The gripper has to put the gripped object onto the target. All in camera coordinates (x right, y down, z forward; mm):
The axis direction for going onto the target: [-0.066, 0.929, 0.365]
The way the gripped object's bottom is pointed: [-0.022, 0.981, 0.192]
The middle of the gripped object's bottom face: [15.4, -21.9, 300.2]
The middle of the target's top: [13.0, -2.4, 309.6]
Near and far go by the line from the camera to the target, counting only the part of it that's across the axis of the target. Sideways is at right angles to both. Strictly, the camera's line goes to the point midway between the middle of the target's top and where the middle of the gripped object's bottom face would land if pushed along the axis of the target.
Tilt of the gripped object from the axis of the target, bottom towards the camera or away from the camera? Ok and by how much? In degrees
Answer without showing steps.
Towards, 10°
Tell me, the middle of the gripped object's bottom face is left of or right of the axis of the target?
Right
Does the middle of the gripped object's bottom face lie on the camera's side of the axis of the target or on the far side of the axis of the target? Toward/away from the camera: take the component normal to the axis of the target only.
Camera's side
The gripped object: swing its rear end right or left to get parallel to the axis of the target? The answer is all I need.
Right
